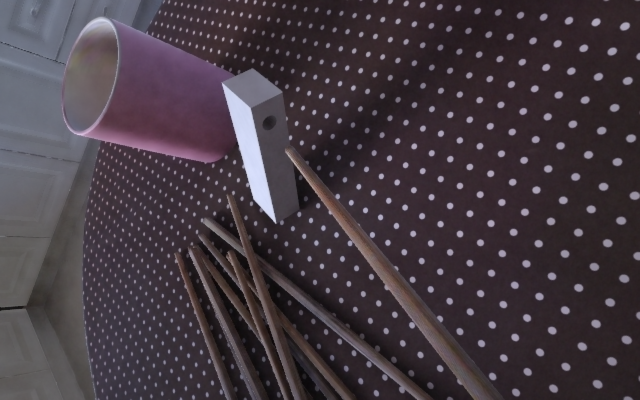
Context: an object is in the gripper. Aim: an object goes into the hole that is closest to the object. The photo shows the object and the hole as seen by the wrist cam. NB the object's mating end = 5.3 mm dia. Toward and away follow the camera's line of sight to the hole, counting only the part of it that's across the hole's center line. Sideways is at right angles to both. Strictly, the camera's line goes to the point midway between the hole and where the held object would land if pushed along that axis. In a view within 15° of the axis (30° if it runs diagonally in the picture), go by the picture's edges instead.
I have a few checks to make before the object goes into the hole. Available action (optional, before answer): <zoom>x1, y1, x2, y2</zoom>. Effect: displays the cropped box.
<zoom>220, 90, 320, 190</zoom>
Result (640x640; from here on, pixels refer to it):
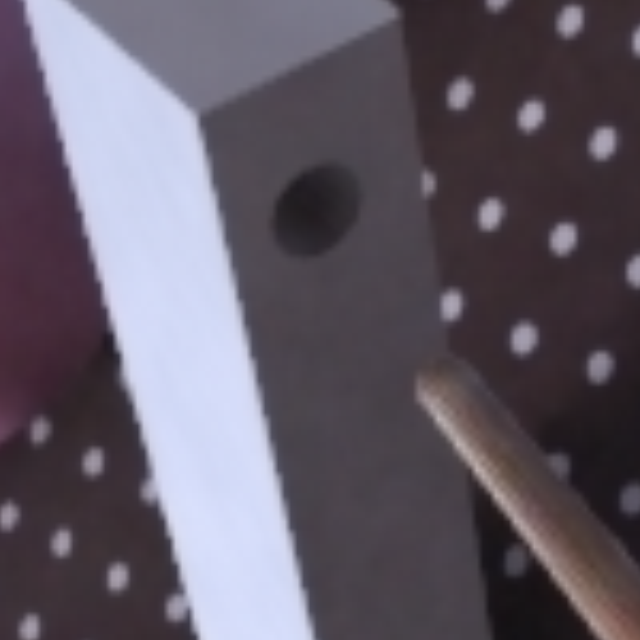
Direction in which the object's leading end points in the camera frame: [-0.49, -0.63, 0.60]
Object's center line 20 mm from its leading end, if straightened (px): (586, 510)
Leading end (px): (441, 378)
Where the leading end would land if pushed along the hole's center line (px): (296, 248)
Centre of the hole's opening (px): (317, 211)
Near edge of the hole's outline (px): (288, 184)
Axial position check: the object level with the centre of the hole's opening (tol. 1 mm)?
No
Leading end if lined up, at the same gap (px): (463, 340)
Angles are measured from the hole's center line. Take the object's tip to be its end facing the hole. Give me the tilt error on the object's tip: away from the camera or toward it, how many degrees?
Away from the camera, 6°
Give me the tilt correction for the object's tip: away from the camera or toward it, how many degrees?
Toward the camera, 6°
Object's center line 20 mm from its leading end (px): (555, 520)
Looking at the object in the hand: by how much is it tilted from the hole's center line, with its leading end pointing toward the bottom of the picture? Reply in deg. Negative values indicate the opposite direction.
-6
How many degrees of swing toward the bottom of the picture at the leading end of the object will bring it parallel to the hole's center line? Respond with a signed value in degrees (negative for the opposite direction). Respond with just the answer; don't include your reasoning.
6
